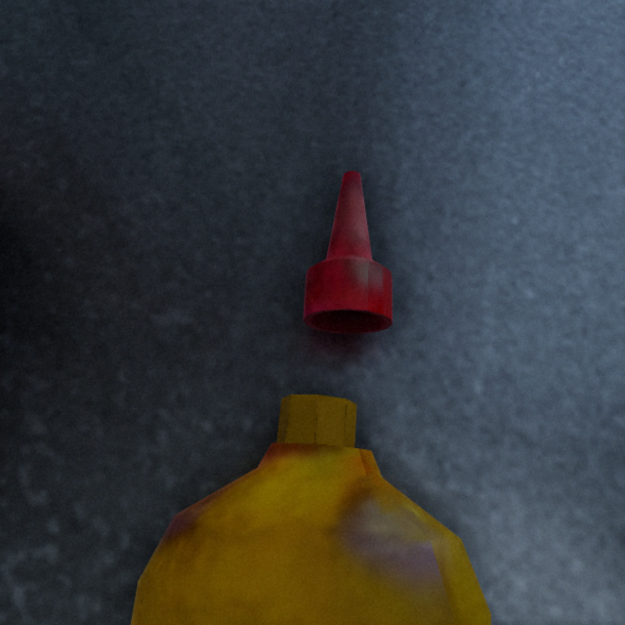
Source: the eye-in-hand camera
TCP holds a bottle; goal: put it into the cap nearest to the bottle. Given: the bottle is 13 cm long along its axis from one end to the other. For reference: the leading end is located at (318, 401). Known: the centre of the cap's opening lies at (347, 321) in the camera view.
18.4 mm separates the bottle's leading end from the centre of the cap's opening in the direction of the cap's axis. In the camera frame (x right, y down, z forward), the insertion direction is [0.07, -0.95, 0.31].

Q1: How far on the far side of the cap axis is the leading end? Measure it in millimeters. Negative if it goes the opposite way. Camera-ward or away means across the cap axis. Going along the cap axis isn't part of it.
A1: -3.6

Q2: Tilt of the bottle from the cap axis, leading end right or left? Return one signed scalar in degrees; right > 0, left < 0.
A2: 0

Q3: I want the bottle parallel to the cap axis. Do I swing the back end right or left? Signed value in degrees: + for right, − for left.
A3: 0

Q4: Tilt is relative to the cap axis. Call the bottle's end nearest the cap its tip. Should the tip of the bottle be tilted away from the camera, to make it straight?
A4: No

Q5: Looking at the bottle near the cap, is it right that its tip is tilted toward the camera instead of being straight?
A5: No

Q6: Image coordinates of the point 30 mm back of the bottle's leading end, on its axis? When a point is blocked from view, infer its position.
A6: (306, 567)

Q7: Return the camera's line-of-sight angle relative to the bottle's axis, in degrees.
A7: 80 degrees

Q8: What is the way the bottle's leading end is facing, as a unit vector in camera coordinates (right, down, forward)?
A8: [0.08, -0.93, 0.35]

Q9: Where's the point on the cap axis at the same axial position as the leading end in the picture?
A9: (343, 405)

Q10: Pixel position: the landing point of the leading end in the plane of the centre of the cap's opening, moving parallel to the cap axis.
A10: (324, 315)
